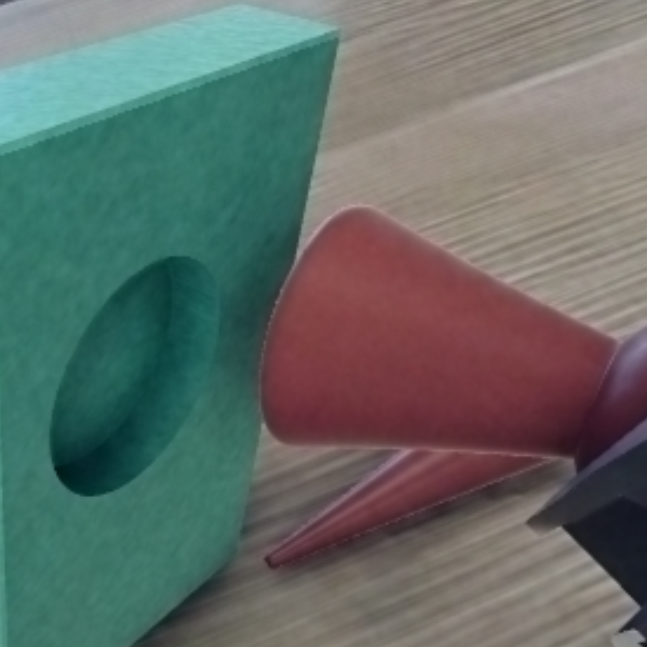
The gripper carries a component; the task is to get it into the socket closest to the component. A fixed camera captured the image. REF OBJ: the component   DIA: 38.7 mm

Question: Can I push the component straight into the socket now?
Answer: Not yet. Tilt the component's tail end 7° toward the bottom of the picture, pivoting on its leading end. Shift the component 19.5 mm toward the bottom of the picture and 17.7 mm nearer to the camera. Then push it straight in.

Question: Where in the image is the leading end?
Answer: (316, 326)

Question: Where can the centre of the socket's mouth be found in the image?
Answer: (140, 381)

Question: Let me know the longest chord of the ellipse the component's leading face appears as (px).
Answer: 249 px

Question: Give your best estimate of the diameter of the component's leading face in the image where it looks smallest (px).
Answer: 92 px

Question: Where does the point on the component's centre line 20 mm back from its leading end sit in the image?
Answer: (439, 362)

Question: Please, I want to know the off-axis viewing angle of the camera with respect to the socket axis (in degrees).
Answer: 60°

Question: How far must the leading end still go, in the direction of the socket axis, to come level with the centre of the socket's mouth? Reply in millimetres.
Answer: 14.3 mm

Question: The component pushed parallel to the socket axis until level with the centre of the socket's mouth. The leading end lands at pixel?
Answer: (242, 293)

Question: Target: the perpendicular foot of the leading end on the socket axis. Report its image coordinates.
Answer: (215, 421)

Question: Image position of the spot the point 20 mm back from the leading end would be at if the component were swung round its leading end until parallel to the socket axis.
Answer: (432, 377)
